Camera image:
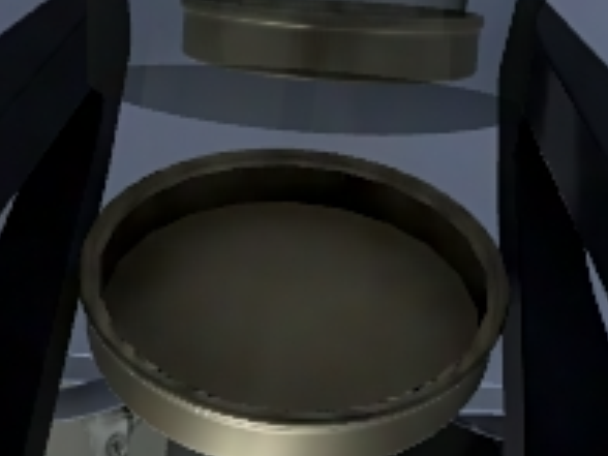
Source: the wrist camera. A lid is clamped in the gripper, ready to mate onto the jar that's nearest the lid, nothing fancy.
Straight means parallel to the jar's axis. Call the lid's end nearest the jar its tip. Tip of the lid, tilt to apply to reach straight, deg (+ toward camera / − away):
-22°

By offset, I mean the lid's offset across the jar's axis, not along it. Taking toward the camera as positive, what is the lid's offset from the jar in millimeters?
-14.0 mm

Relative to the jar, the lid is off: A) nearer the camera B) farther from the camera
B
